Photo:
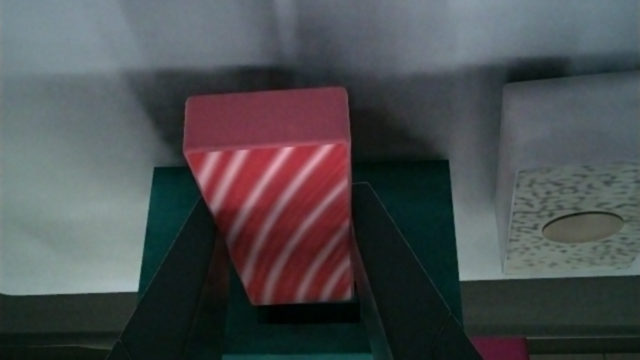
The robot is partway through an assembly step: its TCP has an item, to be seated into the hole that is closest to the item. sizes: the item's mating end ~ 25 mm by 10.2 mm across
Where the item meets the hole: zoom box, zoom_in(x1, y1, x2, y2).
zoom_in(120, 20, 460, 360)
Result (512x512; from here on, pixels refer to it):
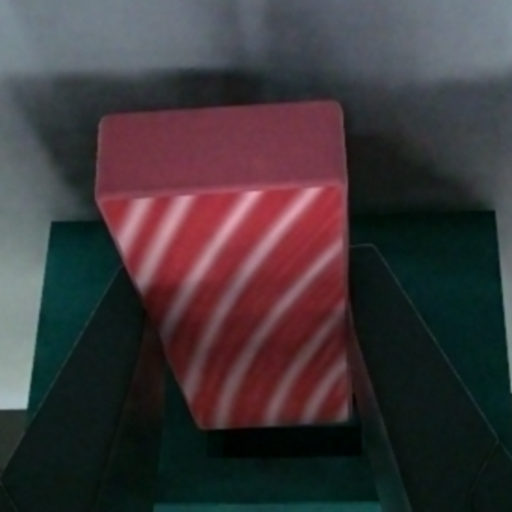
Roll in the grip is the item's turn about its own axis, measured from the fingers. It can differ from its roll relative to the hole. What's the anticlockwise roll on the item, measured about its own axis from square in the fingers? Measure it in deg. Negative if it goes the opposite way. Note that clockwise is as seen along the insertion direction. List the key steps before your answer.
Across its leading end, its midline runs from (197, 401) to (350, 392)
Square in the fingers, that would run from (197, 403) to (350, 391)
So it's rolled about 1° clockwise
Answer: -1
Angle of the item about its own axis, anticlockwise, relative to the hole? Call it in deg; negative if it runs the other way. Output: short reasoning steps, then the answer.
Across its leading end, its midline runs from (197, 401) to (350, 392)
Matched to the hole, that would run from (197, 398) to (350, 396)
So it's rolled about 3° anticlockwise
Answer: 3
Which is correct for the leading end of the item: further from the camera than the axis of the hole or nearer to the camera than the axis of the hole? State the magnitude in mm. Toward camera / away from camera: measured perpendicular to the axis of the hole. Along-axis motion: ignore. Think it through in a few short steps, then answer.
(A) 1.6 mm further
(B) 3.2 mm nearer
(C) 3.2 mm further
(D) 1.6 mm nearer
Leading end at (274, 397), hole at (284, 425)
Gap along the axis ≈ 5.8 mm
Pushed straight in, it lands at (277, 408)
Its miss has a component of 18.4 px further from the camera
Scale that way ≈ 5.75 px/mm
Offset = 18.4 / 5.75 = 3.2 mm
Answer: C
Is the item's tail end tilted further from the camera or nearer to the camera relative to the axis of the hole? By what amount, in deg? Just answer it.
further, 1 degree
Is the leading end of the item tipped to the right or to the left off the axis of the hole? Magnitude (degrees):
left, 1 degree
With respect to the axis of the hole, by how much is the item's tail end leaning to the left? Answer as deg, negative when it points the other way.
-1
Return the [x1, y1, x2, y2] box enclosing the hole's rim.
[206, 392, 362, 458]
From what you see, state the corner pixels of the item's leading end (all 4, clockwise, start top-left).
(197, 372), (348, 363), (352, 422), (197, 431)
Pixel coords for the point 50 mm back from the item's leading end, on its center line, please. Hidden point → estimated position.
(243, 259)
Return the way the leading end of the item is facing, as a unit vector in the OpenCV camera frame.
[0.05, 0.47, 0.88]
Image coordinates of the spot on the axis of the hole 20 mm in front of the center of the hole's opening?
(273, 386)
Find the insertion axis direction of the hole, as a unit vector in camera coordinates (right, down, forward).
[0.07, 0.45, 0.89]
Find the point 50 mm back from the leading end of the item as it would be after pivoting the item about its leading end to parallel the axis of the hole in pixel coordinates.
(237, 267)
